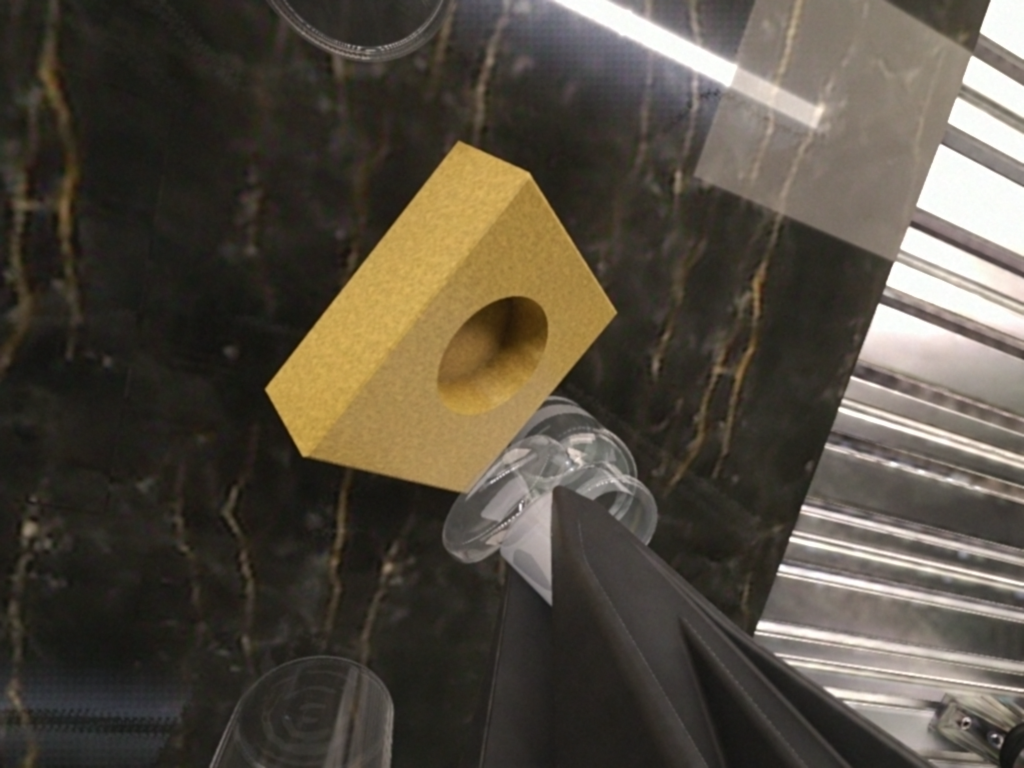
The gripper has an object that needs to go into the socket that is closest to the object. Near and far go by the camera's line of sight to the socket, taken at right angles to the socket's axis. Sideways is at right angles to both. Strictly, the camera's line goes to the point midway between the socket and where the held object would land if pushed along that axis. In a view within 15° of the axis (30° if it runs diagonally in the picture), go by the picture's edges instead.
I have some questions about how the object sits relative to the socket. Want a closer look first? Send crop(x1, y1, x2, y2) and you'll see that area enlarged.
crop(180, 220, 560, 600)
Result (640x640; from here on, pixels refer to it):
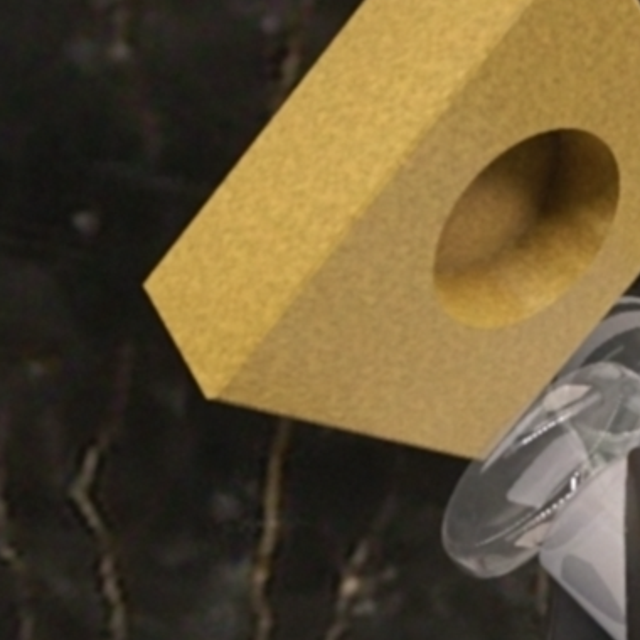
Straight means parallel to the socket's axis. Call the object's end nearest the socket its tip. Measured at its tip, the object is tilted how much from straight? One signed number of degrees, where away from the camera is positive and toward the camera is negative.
-6°
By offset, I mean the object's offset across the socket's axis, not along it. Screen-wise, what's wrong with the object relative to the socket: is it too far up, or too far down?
It's too far down on the screen.
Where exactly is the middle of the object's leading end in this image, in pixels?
(539, 456)
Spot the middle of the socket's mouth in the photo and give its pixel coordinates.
(533, 233)
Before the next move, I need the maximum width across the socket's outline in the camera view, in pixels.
233 px
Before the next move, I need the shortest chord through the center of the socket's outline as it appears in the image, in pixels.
144 px
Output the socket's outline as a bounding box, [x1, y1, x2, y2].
[432, 127, 619, 327]
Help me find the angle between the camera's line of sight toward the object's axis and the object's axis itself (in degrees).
69°
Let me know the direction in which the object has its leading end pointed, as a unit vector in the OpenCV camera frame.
[-0.67, -0.56, 0.48]
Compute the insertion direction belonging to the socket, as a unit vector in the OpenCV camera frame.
[-0.61, -0.55, 0.57]
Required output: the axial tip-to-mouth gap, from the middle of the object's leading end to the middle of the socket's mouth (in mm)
29.7 mm
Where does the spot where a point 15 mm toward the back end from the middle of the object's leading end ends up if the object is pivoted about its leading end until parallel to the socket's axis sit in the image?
(604, 529)
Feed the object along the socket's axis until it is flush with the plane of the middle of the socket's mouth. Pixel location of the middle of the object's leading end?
(435, 338)
